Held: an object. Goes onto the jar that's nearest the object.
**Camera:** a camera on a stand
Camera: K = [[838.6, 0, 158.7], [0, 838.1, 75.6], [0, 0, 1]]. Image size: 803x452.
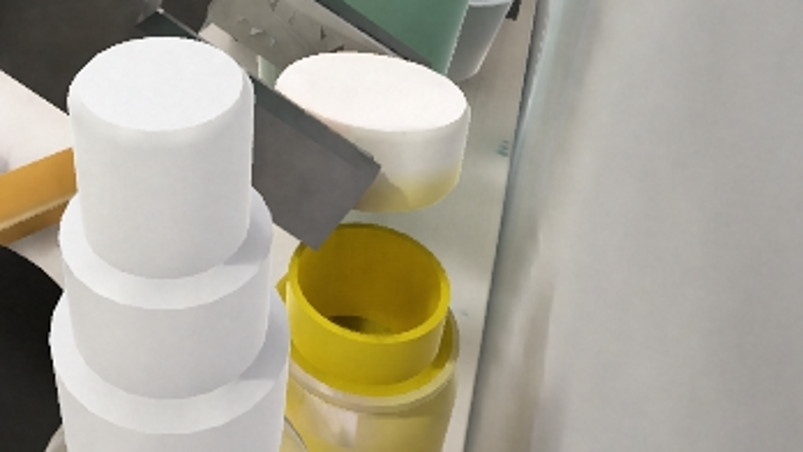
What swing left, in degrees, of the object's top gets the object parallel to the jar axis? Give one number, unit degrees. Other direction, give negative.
1
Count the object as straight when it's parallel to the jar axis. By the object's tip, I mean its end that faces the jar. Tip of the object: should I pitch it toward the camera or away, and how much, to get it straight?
Away, 10°
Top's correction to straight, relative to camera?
10° toward the camera.
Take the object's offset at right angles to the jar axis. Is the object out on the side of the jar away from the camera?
Yes
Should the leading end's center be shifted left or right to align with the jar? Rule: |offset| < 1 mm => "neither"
Right
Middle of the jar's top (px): (368, 278)
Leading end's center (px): (360, 162)
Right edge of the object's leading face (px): (457, 180)
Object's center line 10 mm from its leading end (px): (368, 109)
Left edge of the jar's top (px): (288, 262)
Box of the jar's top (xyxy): [288, 222, 450, 342]
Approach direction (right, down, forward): [0.03, 0.83, 0.56]
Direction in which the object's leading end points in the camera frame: [-0.04, 0.91, 0.42]
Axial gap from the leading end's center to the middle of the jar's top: 13 mm
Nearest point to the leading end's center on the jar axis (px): (377, 218)
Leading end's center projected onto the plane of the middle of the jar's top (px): (352, 220)
